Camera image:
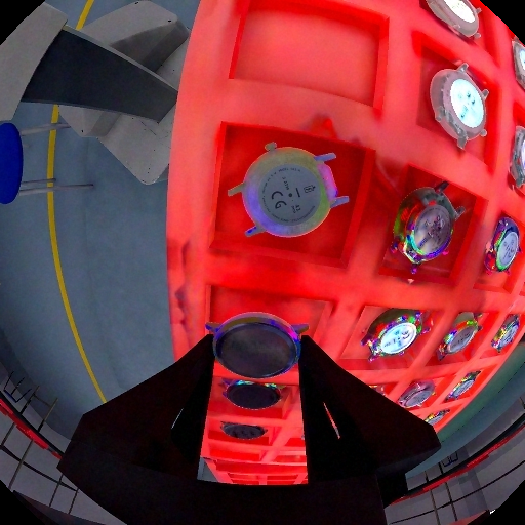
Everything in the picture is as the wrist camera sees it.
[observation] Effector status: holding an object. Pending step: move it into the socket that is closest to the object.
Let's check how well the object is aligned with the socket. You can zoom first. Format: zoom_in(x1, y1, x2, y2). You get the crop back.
zoom_in(130, 200, 360, 430)
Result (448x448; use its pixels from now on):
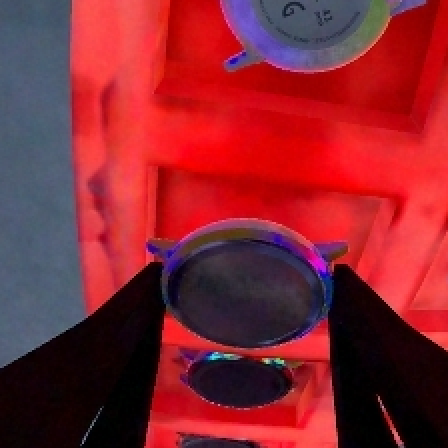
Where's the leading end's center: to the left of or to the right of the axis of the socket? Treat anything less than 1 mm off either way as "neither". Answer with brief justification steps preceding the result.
Leading end at (248, 271), socket at (259, 262)
Gap along the axis ≈ 12.5 mm
Pushed straight in, it lands at (250, 241)
Its miss has a component of 10.8 px to the left
Scale that way ≈ 3.47 px/mm
Offset = 10.8 / 3.47 = 3.1 mm
Answer: Left
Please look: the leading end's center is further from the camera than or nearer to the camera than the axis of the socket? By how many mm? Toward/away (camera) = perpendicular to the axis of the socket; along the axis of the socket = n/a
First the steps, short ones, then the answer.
Leading end at (248, 271), socket at (259, 262)
Gap along the axis ≈ 12.5 mm
Pushed straight in, it lands at (250, 241)
Its miss has a component of 19.9 px nearer to the camera
Scale that way ≈ 2.57 px/mm
Offset = 19.9 / 2.57 = 7.7 mm
Answer: 7.7 mm nearer
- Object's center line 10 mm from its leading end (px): (246, 298)
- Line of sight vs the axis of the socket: 43°
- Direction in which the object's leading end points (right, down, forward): [0.03, -0.40, 0.91]
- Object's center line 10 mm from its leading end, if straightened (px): (246, 299)
